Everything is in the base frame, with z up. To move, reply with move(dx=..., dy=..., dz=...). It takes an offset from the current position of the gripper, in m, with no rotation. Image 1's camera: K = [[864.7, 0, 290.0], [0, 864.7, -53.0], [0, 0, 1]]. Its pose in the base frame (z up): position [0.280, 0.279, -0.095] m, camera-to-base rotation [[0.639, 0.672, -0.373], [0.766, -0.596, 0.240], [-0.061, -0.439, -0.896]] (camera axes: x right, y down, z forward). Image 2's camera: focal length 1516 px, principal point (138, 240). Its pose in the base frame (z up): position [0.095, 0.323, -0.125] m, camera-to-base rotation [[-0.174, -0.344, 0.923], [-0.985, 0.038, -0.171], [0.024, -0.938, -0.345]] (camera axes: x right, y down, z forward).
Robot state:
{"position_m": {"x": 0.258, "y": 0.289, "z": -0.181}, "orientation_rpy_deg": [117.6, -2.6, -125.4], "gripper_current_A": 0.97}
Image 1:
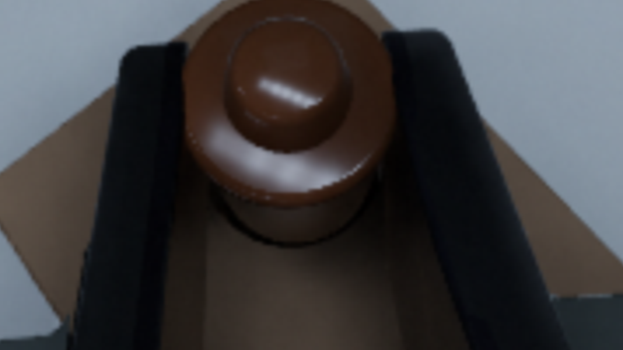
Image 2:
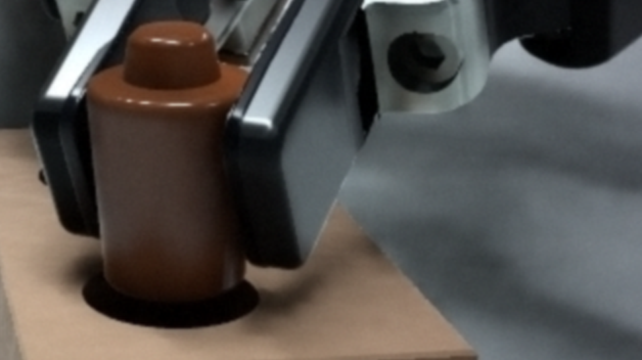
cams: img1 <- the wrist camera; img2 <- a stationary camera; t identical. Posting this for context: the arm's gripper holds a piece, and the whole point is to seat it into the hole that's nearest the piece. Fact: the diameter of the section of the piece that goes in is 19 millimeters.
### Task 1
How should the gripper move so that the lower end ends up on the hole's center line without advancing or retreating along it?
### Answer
move(dx=-0.002, dy=0.001, dz=0.000)
